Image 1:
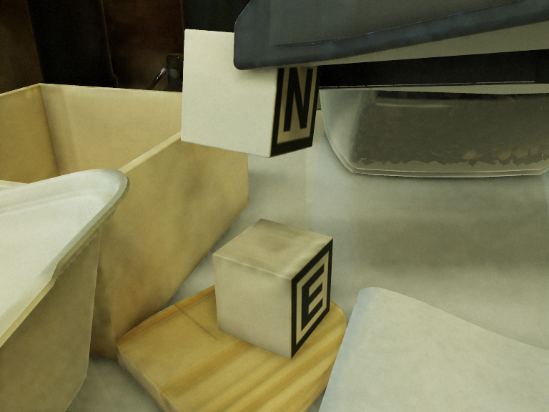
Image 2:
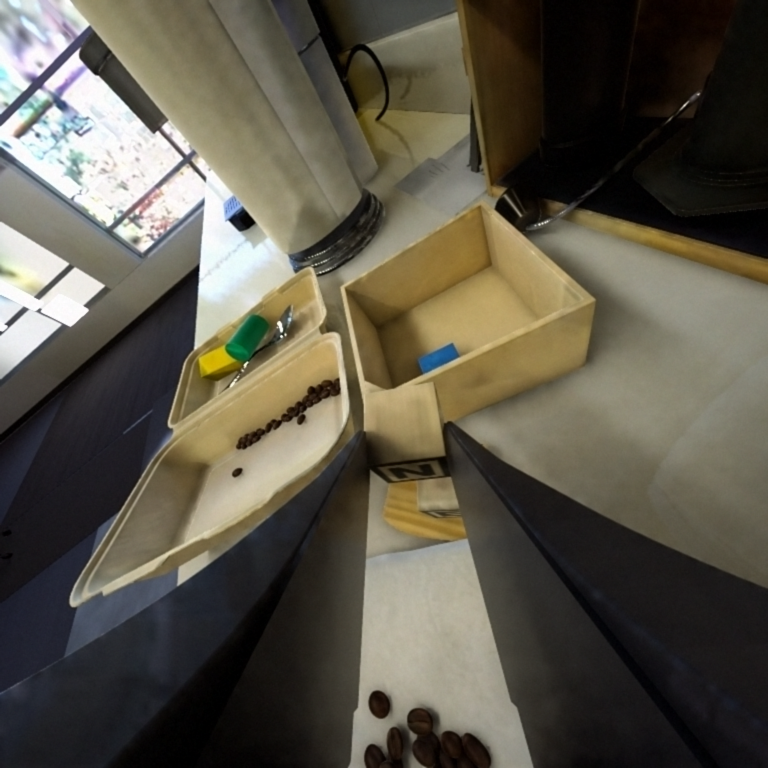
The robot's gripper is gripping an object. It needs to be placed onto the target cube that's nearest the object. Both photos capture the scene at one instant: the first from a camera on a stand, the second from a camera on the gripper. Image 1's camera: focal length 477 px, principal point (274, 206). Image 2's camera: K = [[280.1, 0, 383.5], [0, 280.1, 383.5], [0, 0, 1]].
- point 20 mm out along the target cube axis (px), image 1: (273, 188)

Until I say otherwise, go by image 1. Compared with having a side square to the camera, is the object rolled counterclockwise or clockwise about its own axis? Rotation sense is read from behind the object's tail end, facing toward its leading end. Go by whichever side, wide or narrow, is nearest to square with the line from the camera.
clockwise
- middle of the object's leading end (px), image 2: (416, 447)
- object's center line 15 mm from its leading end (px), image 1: (253, 93)

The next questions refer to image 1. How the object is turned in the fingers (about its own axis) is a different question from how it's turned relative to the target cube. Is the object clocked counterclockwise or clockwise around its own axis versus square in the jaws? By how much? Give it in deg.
1° clockwise

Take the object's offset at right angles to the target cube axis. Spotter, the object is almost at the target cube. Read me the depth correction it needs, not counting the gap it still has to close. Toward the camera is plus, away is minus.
+3.2 mm

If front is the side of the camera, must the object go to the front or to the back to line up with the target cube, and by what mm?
To the front, 3.2 mm.
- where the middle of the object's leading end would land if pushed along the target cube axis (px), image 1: (252, 240)
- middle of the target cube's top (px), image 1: (274, 244)
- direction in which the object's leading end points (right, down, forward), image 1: [-0.10, 0.95, 0.29]
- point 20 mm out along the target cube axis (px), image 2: (429, 471)
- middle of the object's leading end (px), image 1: (249, 144)
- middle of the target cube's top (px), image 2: (441, 480)

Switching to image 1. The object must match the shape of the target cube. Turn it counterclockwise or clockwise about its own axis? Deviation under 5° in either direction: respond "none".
none

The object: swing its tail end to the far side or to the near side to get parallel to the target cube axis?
near side

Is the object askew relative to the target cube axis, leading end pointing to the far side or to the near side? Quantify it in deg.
9° to the near side
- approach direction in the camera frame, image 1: [0.01, 0.90, 0.44]
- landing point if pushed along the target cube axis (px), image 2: (438, 465)
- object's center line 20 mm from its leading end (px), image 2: (407, 431)
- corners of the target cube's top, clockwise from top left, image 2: (414, 456), (465, 450), (473, 508), (417, 511)
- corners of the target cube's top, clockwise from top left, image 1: (211, 252), (261, 216), (333, 236), (291, 279)
